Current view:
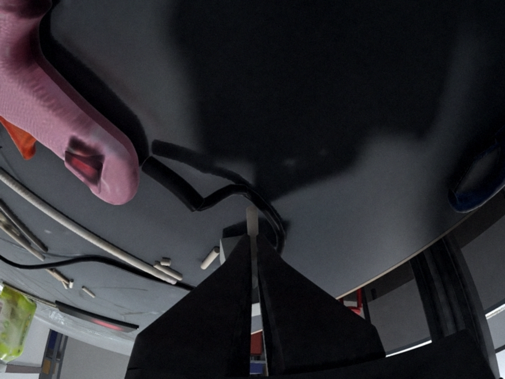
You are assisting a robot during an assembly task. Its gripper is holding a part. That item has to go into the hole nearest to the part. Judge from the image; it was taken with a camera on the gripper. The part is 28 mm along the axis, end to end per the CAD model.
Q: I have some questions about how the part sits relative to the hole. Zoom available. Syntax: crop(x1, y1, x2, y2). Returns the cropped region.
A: crop(170, 190, 310, 330)
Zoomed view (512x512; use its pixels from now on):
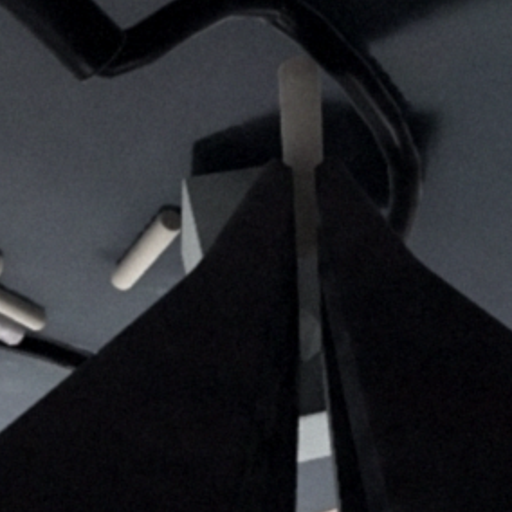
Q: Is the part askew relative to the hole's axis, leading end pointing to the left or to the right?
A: Right
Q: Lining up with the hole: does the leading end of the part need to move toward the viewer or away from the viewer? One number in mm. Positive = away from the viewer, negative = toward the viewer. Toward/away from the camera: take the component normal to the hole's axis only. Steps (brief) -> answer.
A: Leading end at (307, 249), hole at (290, 334)
Gap along the axis ≈ 19.5 mm
Pushed straight in, it lands at (290, 312)
Its miss has a component of 21.8 px away from the viewer
Scale that way ≈ 6.15 px/mm
Offset = 21.8 / 6.15 = 3.5 mm
Answer: -3.5
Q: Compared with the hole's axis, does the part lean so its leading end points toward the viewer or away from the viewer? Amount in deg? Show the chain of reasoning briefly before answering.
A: If it were straight, the part would be seen about 30° from end-on
It's seen about 46° from end-on
Its rear end leans 46 - 30 = 16° away from the viewer, so its leading end points toward the viewer
Answer: 16° toward
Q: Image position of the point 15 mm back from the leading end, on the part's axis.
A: (302, 158)
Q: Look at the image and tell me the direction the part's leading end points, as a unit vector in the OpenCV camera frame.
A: [0.04, 0.88, 0.47]
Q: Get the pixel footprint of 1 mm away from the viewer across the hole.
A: 6.2
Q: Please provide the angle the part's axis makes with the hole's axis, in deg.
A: 19
